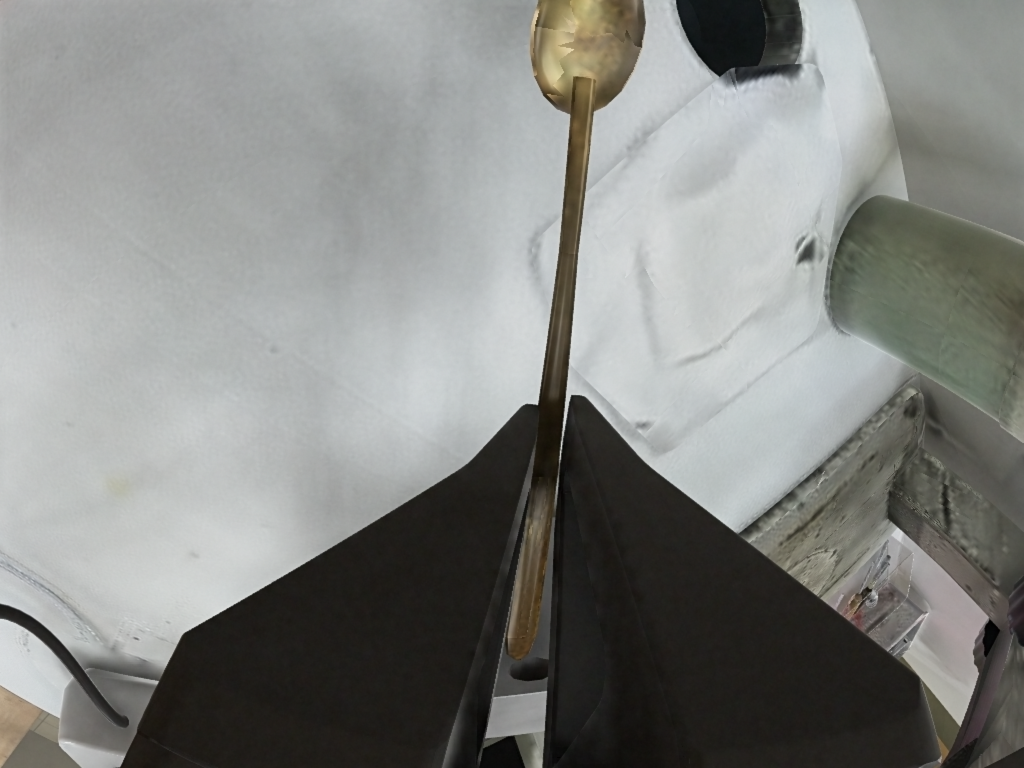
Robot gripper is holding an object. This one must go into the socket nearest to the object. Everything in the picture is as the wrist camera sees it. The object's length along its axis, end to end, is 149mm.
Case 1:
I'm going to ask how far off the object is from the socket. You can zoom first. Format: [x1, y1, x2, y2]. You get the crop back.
[450, 590, 580, 720]
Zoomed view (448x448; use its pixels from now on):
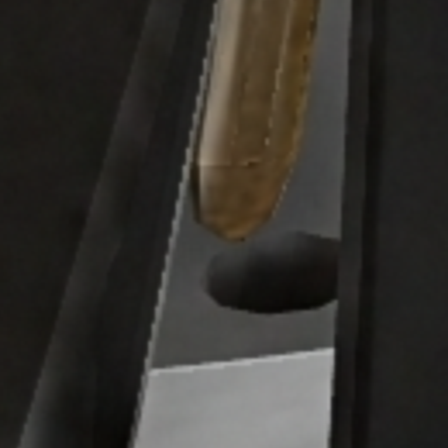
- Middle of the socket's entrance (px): (283, 272)
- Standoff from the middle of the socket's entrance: 0.52 cm
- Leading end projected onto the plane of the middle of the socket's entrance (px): (226, 265)
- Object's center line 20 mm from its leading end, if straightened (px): (258, 88)
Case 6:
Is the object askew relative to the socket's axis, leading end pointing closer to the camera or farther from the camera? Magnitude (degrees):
Closer, 8°
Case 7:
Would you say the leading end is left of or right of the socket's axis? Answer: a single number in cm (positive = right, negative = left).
-0.44
